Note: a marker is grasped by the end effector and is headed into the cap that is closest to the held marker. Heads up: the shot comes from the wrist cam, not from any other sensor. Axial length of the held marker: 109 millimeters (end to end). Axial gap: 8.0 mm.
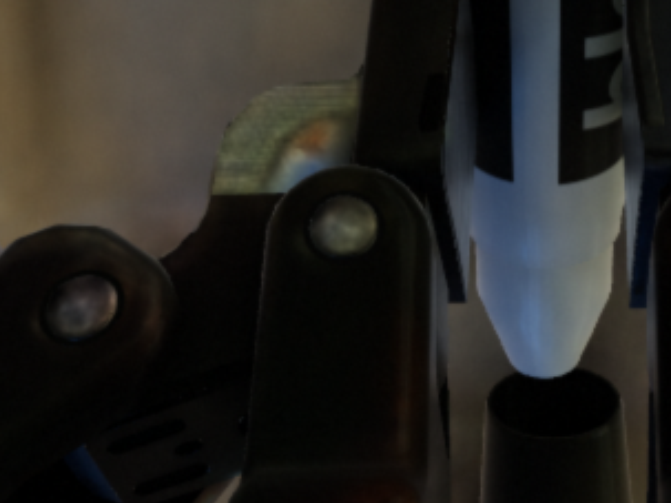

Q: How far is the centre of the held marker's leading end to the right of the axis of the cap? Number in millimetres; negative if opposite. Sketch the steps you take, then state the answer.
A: Leading end at [544, 353], cap at [553, 400]
Gap along the axis ≈ 8.0 mm
Pushed straight in, it lands at [545, 414]
Its miss has a component of 8.7 px left
Scale that way ≈ 8.76 px/mm
Offset = 8.7 / 8.76 = 1.0 mm
=> -1.0
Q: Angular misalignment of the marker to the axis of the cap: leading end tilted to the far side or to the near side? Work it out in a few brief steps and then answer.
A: Leading end at [544, 353]
30 mm back along its center line: [543, 125]
If it were straight, that would be at [538, 101]
The difference has a component of 19.5 px to the near side
At about 3.67 px/mm, that's 19.5 / 3.67 = 5.3 mm
Its rear end leans asin(5.3 / 30) = 10° that way, so its leading end points to the far side
=> Far side
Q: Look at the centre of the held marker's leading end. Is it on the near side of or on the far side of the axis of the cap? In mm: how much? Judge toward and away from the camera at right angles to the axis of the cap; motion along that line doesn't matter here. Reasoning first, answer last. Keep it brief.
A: Leading end at [544, 353], cap at [553, 400]
Gap along the axis ≈ 8.0 mm
Pushed straight in, it lands at [545, 414]
Its miss has a component of 13.6 px to the near side
Scale that way ≈ 4.9 px/mm
Offset = 13.6 / 4.9 = 2.8 mm
=> Near side, 2.8 mm
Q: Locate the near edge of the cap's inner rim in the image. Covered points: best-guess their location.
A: [554, 437]
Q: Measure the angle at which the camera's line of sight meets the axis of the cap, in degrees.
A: 57 deg
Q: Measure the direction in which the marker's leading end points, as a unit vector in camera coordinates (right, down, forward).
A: [0.02, 0.83, 0.56]
